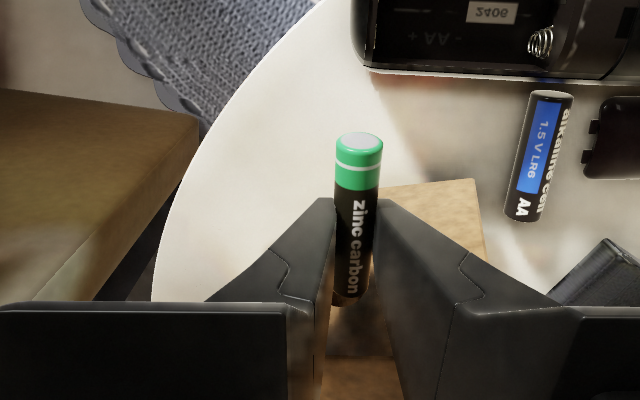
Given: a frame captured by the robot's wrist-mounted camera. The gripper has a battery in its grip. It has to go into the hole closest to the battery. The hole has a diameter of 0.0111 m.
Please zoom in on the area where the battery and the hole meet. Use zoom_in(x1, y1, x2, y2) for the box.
zoom_in(250, 160, 450, 360)
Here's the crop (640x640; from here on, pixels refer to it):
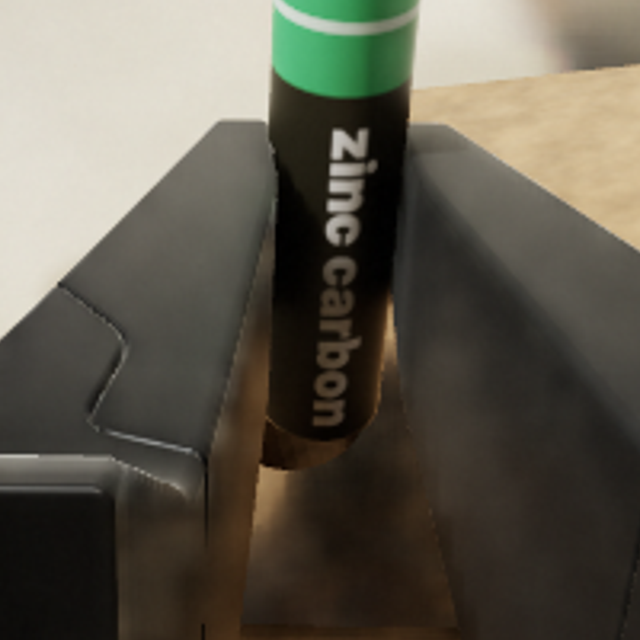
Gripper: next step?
Tilt the battery's back end 13.2 degrees left and 8.6 degrees to the far side, pivoting on its leading end. Move the battery 1.7 mm left and 2.3 mm to the far side. Then push it straight in.
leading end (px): (316, 410)
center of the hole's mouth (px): (301, 426)
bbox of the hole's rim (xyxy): [239, 385, 363, 470]
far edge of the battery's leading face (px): (307, 369)
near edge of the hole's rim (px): (311, 467)
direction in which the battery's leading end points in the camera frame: [-0.02, 0.83, 0.55]
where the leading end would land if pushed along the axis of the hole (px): (323, 437)
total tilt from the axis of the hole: 15.7 degrees
